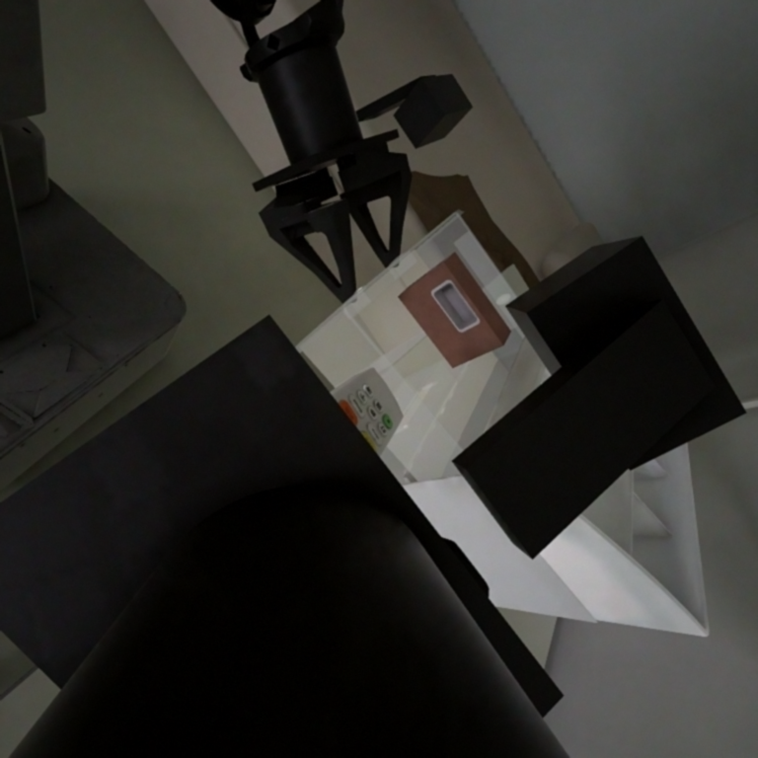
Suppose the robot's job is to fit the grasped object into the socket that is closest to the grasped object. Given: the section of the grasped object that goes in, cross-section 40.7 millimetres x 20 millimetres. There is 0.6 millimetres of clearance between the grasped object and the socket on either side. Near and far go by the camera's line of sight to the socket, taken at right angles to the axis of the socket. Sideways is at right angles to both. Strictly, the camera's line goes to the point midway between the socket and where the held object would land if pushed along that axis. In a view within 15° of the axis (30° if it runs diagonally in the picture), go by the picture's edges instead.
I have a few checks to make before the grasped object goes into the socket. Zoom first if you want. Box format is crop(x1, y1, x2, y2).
crop(330, 260, 540, 470)
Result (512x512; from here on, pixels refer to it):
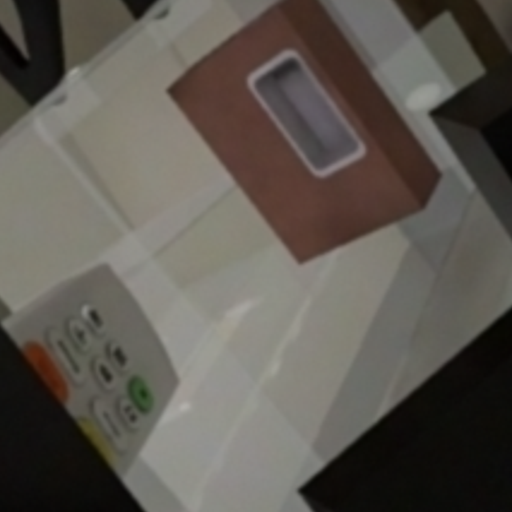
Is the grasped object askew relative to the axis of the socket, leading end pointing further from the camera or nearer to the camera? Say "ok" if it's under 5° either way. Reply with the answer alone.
Further
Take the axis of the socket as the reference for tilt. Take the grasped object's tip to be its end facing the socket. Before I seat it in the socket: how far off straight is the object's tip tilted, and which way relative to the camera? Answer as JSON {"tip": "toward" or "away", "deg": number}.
{"tip": "away", "deg": 9}
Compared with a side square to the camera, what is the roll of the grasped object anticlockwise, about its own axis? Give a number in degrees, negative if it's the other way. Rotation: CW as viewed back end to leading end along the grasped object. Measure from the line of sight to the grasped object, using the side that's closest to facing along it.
-21
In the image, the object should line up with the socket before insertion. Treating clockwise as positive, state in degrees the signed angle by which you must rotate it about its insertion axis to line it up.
-6°
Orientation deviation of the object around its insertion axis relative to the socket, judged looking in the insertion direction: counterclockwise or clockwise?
clockwise
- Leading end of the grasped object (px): (124, 327)
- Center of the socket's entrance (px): (305, 115)
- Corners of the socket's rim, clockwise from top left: (250, 83), (293, 53), (362, 148), (316, 173)
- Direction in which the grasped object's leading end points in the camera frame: [0.45, -0.46, 0.77]
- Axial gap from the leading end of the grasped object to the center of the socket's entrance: 130.2 mm
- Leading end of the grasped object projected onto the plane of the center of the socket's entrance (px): (300, 111)
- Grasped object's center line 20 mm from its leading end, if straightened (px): (85, 375)
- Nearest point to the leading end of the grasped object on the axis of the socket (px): (131, 333)
